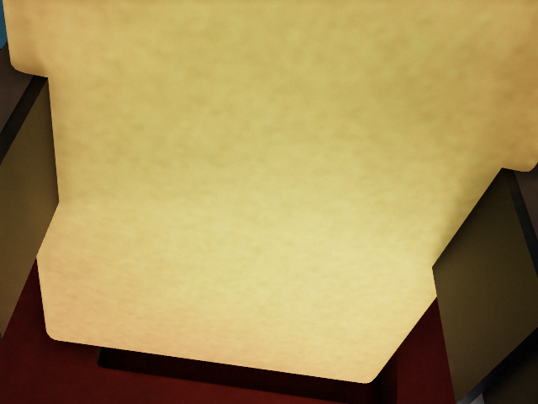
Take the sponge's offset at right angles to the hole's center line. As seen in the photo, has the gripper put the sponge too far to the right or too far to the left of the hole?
It has put it too far to the left.

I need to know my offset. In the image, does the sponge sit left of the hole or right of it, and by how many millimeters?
Left of it, 9.6 mm

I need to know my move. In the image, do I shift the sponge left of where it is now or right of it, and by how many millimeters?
Right of it, 9.6 mm

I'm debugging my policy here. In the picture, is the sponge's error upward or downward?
Upward

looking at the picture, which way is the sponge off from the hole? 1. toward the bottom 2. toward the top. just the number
2

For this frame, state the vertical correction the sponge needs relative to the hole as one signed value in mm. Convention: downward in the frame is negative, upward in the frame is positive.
-1.7 mm

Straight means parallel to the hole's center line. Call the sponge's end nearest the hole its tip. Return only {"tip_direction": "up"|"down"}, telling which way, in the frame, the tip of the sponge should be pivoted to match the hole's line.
{"tip_direction": "up"}

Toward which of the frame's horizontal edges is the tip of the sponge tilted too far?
Toward the bottom edge

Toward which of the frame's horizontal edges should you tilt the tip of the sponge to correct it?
Toward the top edge
